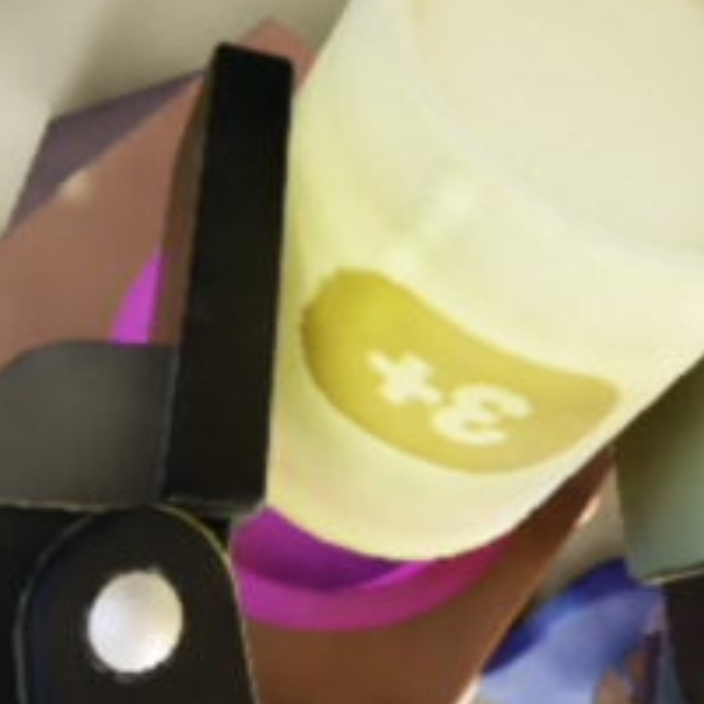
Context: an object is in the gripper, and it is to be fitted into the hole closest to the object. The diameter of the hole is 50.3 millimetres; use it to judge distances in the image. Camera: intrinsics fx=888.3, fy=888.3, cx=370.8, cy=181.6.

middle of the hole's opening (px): [334, 378]
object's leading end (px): [390, 343]
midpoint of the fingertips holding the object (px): [461, 147]
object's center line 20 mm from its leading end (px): [461, 253]
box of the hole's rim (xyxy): [136, 202, 519, 590]
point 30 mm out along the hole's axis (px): [375, 310]
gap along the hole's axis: 17.2 mm
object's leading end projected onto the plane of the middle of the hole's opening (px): [364, 377]
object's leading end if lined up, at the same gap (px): [355, 343]
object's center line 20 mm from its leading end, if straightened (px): [430, 286]
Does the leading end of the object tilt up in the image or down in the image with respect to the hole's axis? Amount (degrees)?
11° down
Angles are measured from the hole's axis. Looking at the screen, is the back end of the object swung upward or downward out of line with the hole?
upward
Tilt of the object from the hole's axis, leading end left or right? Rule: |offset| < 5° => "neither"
left
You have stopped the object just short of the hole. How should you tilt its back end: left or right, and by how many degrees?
Left, 10°
